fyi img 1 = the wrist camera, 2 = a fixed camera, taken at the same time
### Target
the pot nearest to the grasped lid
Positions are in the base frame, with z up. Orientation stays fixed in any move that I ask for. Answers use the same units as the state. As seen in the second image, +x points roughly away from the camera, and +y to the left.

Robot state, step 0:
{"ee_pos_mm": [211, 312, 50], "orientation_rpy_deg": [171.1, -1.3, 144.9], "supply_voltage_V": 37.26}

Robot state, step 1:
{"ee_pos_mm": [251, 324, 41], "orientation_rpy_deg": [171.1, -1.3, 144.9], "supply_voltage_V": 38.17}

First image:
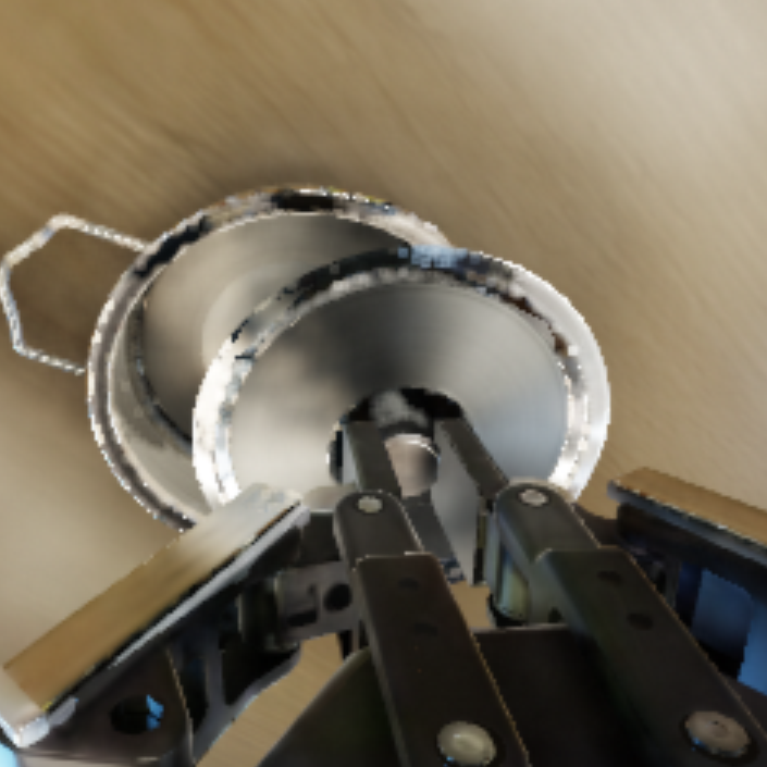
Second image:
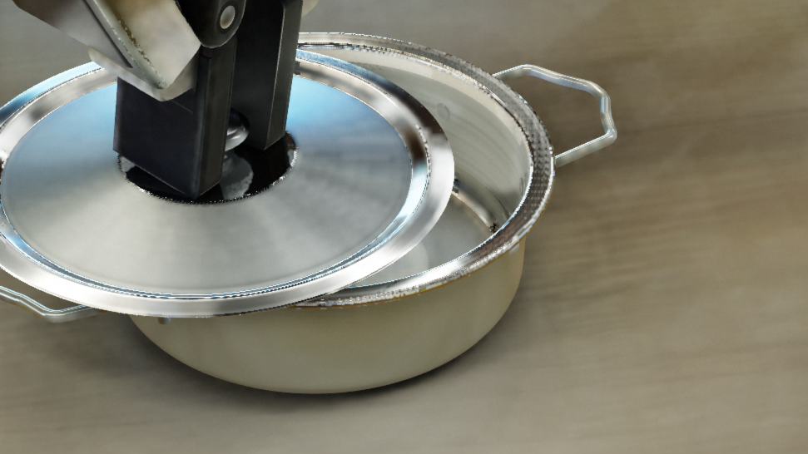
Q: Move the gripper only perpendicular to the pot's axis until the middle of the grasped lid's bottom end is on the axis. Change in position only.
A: [14, -21, 0]
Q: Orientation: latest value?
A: [171.1, -1.3, 144.9]
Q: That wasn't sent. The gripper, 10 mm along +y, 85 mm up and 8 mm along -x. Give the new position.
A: [243, 334, 126]
